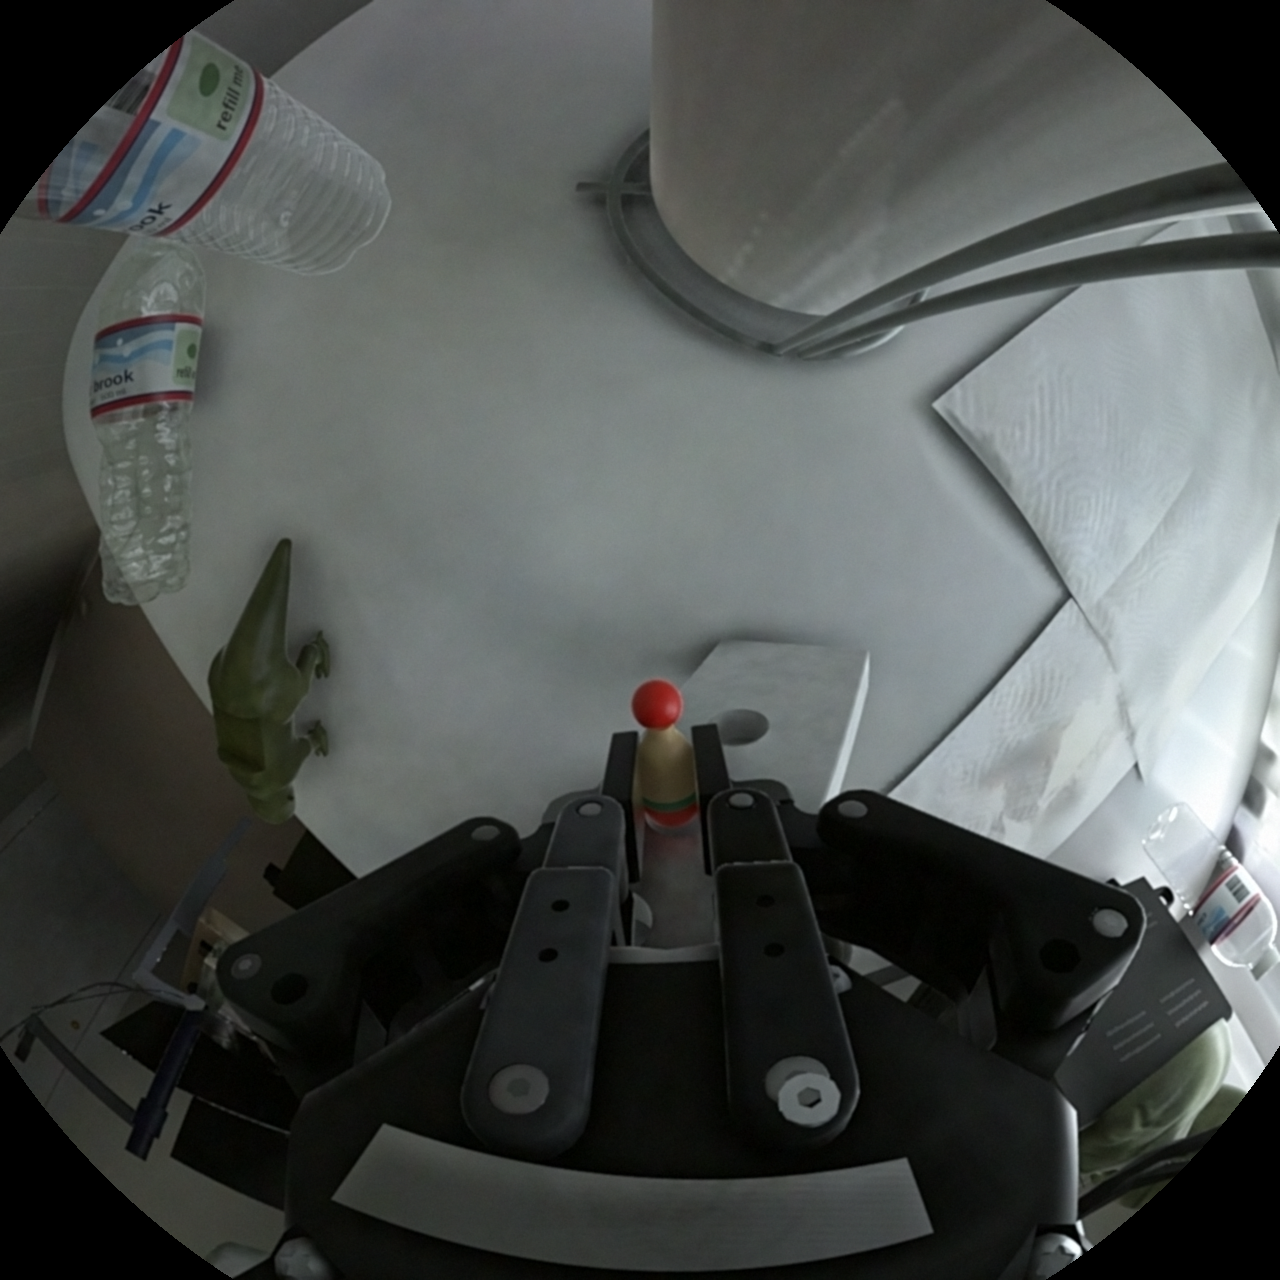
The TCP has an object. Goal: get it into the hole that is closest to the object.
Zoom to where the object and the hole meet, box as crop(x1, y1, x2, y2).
crop(510, 610, 780, 880)
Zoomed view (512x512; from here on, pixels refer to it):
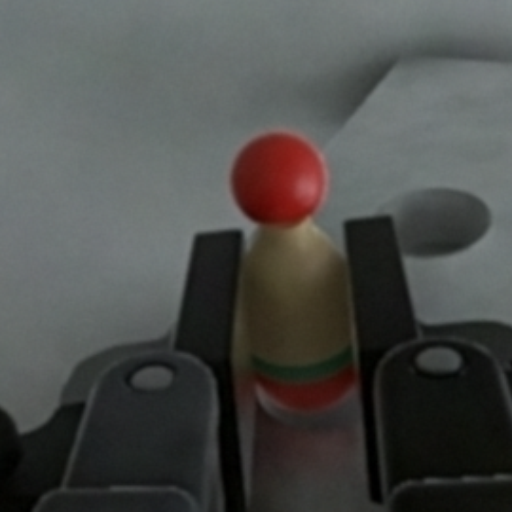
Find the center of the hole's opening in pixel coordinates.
(330, 377)
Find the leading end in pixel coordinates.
(310, 384)
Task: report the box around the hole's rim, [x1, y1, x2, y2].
[257, 329, 404, 430]
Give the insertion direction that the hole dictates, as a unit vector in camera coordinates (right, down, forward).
[0.16, 0.90, 0.39]
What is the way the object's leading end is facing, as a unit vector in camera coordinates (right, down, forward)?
[0.15, 0.90, 0.41]
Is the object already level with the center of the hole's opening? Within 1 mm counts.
Yes
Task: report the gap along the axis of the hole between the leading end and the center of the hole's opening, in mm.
0.8 mm
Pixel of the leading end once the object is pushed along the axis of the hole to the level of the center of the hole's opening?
(311, 388)
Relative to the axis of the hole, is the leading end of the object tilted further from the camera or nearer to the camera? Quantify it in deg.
Further, 1°
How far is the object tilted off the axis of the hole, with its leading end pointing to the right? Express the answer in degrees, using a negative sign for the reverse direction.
0
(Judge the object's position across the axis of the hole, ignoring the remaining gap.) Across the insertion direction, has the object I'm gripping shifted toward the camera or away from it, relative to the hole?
It has shifted toward the camera.
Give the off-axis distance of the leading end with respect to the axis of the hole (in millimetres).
3.3 mm
